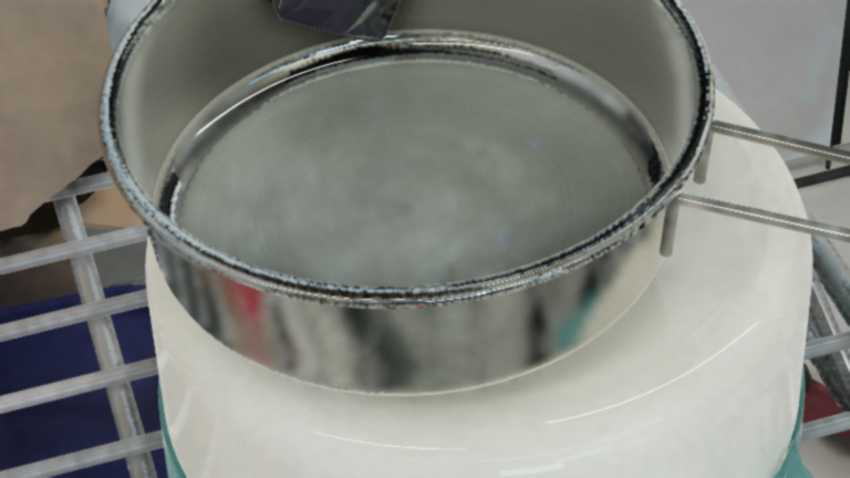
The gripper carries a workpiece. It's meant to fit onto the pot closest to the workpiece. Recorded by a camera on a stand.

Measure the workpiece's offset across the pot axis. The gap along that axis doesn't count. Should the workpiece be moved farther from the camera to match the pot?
Yes
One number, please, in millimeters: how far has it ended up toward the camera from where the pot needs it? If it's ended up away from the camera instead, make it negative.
+14 mm
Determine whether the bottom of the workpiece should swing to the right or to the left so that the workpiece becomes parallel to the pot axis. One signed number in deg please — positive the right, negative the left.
0
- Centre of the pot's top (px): [469, 203]
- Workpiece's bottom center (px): [413, 212]
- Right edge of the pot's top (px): [770, 189]
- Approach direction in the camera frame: [0.04, 0.72, 0.69]
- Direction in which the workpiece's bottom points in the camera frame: [0.04, 0.72, 0.69]
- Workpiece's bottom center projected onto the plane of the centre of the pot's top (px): [416, 261]
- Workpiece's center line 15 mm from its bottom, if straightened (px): [409, 146]
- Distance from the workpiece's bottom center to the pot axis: 17 mm
